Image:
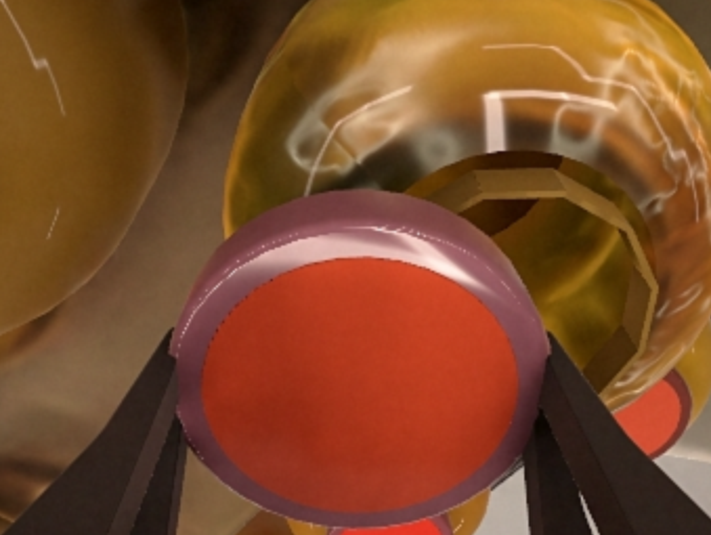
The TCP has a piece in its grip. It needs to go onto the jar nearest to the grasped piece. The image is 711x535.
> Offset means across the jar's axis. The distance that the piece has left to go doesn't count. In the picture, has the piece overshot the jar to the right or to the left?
It has overshot to the left.
